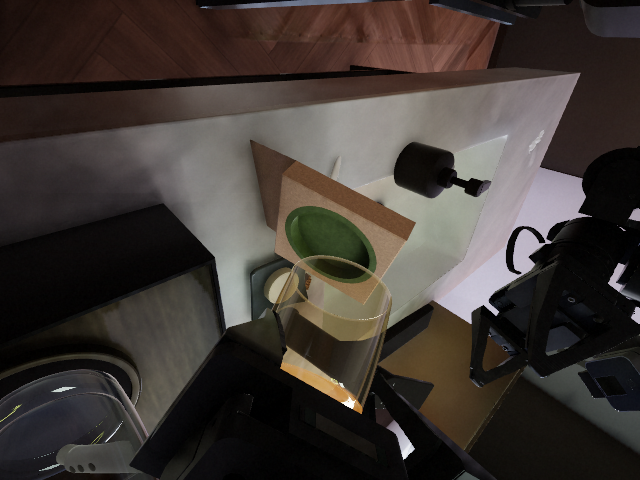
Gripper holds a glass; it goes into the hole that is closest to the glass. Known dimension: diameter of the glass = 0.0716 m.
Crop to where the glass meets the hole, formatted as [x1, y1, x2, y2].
[230, 160, 550, 480]
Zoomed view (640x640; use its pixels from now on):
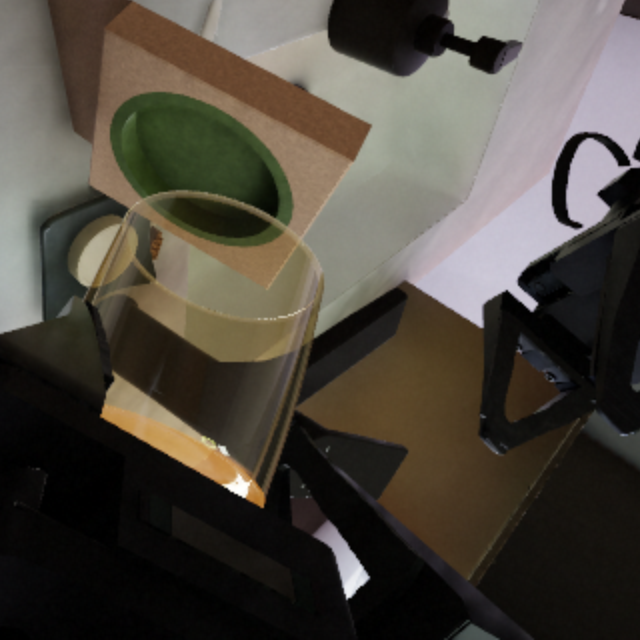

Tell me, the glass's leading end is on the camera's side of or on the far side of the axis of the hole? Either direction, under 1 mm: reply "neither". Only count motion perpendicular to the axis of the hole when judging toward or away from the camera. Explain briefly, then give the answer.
Leading end at (219, 261), hole at (196, 175)
Gap along the axis ≈ 39.4 mm
Pushed straight in, it lands at (265, 183)
Its miss has a component of 30.8 px towards the camera
Scale that way ≈ 1.53 px/mm
Offset = 30.8 / 1.53 = 20.1 mm
=> camera's side

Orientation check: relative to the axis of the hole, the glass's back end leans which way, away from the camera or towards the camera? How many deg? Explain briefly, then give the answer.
If it were straight, the glass would be seen about 60° from end-on
It's seen about 58° from end-on
Its back end leans 60 - 58 = 2° towards the camera, so its leading end points away from the camera
=> 2° towards

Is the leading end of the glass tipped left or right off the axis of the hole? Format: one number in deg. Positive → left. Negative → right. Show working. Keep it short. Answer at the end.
Leading end at (219, 261)
50 mm back along its center line: (169, 398)
If it were straight, that would be at (143, 387)
The difference has a component of 26.9 px right
At about 3.45 px/mm, that's 26.9 / 3.45 = 7.8 mm
Its back end leans asin(7.8 / 50) = 9° that way, so its leading end points left
=> 9
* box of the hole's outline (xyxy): [121, 104, 279, 237]
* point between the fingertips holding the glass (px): (178, 378)
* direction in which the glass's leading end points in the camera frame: [0.33, -0.70, 0.64]
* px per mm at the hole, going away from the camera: 1.4
